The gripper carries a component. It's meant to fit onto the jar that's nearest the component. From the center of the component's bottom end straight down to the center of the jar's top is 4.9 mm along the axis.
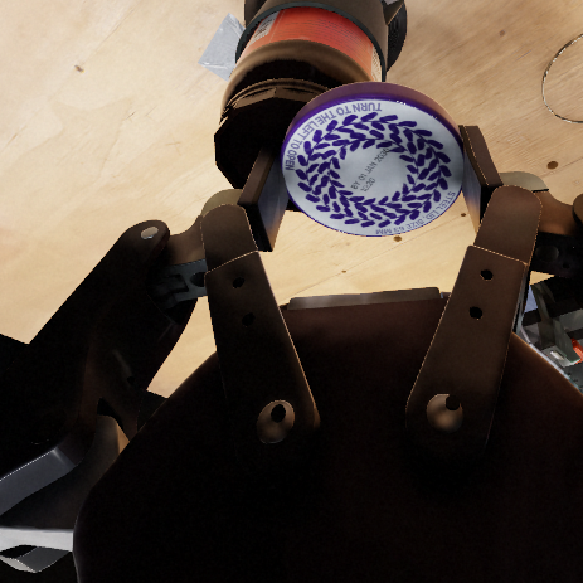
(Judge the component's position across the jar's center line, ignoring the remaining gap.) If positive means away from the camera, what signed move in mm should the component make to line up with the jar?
+11.8 mm

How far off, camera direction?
11.8 mm too close to the camera.

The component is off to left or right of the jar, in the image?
Right

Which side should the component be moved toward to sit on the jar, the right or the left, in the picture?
left

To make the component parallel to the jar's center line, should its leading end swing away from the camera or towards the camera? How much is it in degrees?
Towards, 1°

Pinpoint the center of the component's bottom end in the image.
(373, 157)

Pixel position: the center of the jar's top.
(290, 161)

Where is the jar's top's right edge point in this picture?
(365, 171)

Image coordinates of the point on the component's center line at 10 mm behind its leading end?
(373, 176)

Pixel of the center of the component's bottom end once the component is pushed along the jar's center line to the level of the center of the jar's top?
(373, 149)

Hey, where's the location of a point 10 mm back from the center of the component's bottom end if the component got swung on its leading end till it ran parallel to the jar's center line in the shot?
(372, 176)

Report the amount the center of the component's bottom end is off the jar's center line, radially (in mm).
33.0 mm
